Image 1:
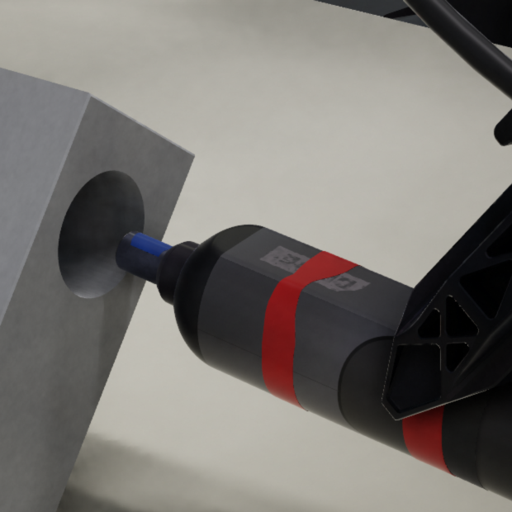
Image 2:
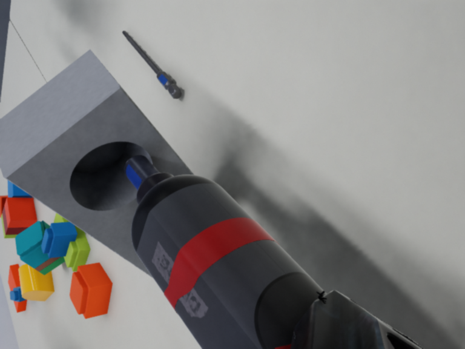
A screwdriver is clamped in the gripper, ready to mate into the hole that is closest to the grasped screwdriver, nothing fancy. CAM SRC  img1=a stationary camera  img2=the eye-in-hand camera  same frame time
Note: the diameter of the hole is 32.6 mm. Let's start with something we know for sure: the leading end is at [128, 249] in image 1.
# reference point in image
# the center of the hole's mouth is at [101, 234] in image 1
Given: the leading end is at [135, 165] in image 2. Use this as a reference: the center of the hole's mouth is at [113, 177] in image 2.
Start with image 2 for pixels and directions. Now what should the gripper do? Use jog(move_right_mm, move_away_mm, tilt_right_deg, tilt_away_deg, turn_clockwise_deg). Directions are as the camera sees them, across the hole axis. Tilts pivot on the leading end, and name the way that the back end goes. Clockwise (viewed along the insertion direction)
jog(-9.5, 1.1, -4, -3, 0)
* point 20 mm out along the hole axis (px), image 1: [163, 254]
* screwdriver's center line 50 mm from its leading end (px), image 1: [287, 318]
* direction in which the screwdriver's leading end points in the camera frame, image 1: [-0.76, -0.33, 0.56]
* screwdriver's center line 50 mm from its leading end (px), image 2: [207, 252]
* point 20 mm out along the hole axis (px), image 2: [132, 209]
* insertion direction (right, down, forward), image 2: [-0.52, -0.57, 0.64]
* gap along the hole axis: 2.0 mm
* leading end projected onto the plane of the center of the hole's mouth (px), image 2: [133, 162]
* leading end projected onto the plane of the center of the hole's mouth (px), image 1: [122, 247]
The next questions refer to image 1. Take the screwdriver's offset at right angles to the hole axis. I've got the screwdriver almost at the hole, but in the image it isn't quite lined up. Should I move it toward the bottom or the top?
top
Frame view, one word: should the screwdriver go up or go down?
up
